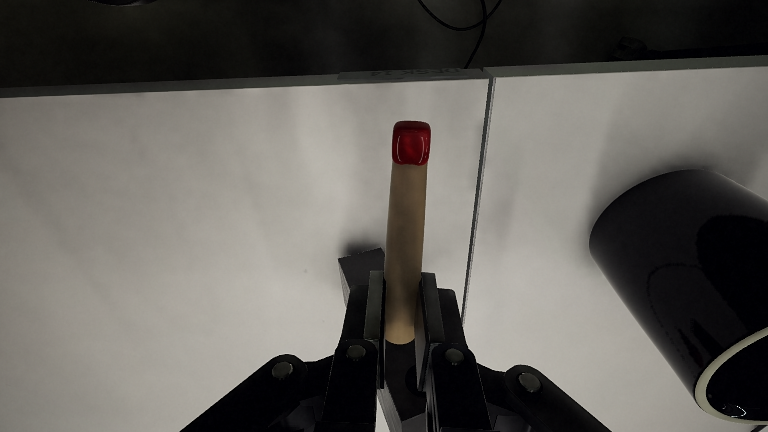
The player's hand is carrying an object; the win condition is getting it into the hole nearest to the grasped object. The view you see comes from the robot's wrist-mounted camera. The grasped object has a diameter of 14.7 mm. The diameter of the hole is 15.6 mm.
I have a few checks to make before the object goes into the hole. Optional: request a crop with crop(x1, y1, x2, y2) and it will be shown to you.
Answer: crop(290, 172, 550, 432)
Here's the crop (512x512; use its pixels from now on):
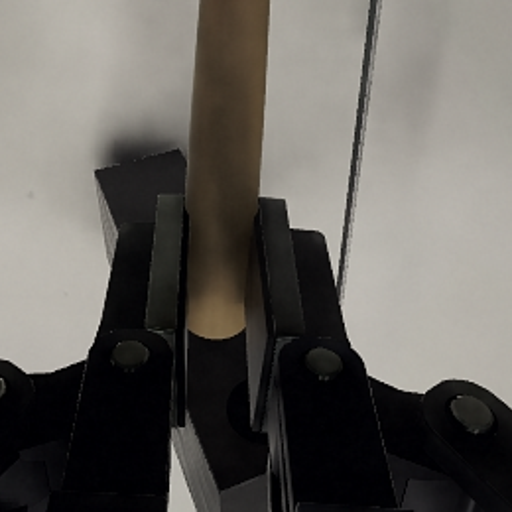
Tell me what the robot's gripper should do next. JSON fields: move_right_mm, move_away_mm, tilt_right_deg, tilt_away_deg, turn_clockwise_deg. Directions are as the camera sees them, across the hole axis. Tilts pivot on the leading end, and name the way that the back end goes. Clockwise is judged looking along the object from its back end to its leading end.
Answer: {"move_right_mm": 10.1, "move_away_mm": -5.2, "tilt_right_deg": -4, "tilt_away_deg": -5, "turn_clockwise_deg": 0}
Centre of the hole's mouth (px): [261, 409]
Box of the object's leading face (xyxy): [179, 285, 249, 339]
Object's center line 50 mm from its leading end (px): [228, 103]
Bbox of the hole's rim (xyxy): [226, 377, 296, 443]
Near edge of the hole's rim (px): [262, 443]
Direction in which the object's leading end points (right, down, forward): [-0.03, 0.88, 0.48]
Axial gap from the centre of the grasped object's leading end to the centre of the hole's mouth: 26.6 mm
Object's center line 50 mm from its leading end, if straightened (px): [208, 116]
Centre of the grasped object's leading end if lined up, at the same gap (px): [263, 333]
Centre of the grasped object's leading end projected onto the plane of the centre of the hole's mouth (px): [216, 386]
